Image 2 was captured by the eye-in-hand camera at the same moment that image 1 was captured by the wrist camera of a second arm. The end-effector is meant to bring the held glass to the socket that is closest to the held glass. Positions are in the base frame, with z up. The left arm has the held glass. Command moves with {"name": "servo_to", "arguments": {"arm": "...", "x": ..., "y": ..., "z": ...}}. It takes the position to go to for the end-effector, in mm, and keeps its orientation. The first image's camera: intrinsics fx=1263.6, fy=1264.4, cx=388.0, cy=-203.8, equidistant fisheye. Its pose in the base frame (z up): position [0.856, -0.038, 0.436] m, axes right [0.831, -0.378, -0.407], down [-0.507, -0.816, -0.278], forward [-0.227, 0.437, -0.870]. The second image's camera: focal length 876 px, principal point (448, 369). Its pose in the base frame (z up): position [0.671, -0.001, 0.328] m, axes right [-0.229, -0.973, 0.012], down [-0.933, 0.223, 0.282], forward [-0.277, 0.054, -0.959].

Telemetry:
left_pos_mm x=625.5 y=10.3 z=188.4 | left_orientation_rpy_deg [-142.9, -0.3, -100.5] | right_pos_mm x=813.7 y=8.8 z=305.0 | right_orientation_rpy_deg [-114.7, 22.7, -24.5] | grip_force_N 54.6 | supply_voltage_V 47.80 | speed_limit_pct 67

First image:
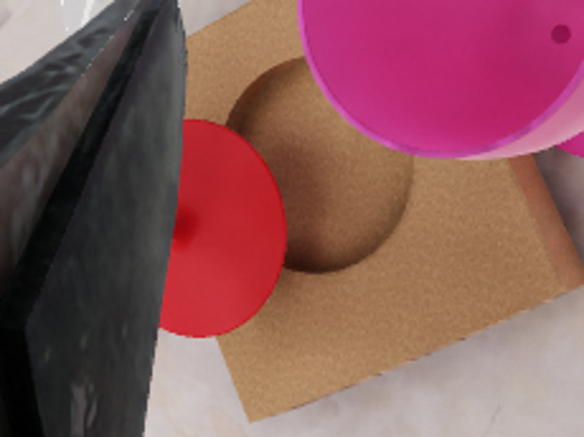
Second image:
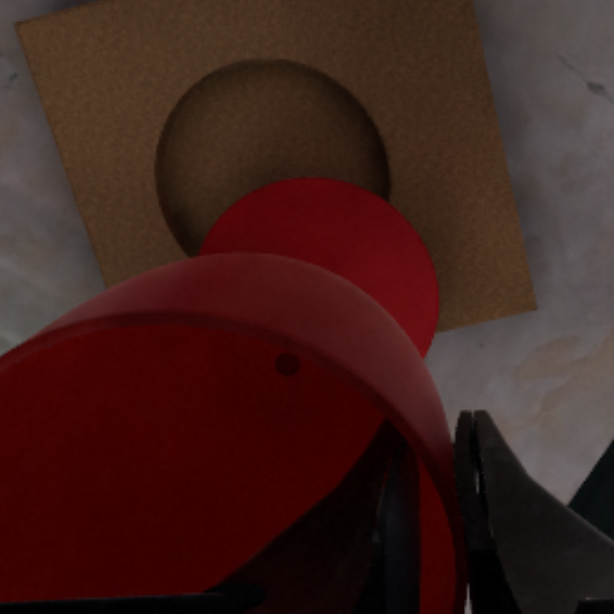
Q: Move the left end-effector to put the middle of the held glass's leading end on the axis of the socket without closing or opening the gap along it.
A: {"name": "servo_to", "arguments": {"arm": "left", "x": 664.0, "y": 19.7, "z": 188.4}}
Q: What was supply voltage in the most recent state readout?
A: 47.80 V
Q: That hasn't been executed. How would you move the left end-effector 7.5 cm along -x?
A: {"name": "servo_to", "arguments": {"arm": "left", "x": 550.5, "y": 10.3, "z": 188.4}}
